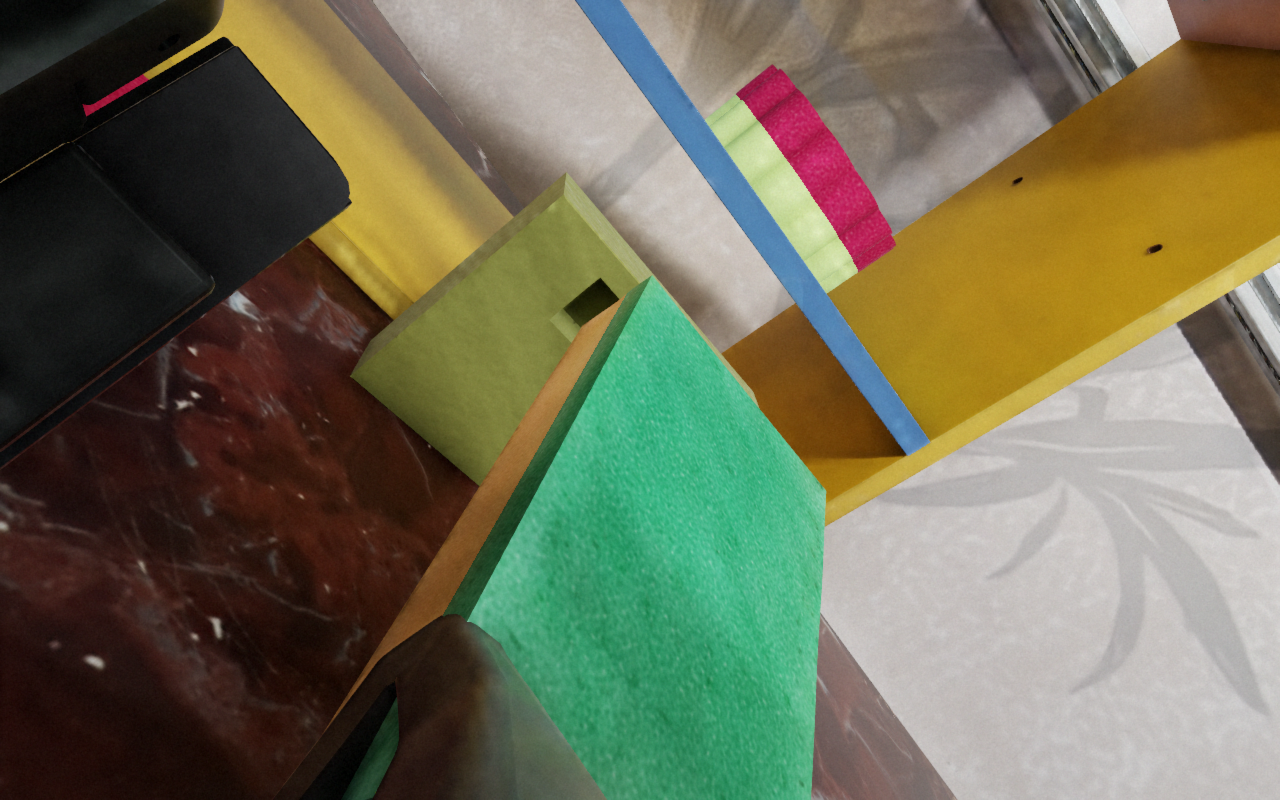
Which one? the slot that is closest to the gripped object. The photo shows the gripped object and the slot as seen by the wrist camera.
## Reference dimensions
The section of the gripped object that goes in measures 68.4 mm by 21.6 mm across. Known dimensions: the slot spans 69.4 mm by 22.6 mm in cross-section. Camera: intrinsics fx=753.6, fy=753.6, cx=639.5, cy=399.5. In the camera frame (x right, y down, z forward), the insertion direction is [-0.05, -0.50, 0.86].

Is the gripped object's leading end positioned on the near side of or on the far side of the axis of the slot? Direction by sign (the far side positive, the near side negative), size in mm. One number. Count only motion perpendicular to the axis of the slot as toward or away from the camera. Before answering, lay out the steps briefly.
Leading end at (708, 408), slot at (640, 369)
Gap along the axis ≈ 79.6 mm
Pushed straight in, it lands at (676, 284)
Its miss has a component of 78.0 px to the near side
Scale that way ≈ 2.69 px/mm
Offset = 78.0 / 2.69 = 29.0 mm
So: -29.0

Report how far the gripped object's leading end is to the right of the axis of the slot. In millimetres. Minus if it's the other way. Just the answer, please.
17.1

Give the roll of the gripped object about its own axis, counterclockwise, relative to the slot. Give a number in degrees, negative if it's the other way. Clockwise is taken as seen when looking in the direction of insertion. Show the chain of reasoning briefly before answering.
Across its leading end, its midline runs from (616, 298) to (790, 506)
Matched to the slot, that would run from (618, 297) to (788, 506)
So it's rolled about 1° counterclockwise
So: 1

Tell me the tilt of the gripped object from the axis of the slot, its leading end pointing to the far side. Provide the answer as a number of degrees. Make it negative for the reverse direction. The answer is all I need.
-1

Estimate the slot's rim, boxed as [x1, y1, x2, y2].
[548, 277, 724, 450]

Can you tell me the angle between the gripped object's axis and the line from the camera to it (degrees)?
35°

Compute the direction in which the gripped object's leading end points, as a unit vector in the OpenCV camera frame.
[0.23, -0.55, 0.80]

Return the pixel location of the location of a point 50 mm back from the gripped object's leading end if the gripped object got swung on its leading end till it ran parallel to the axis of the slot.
(745, 551)
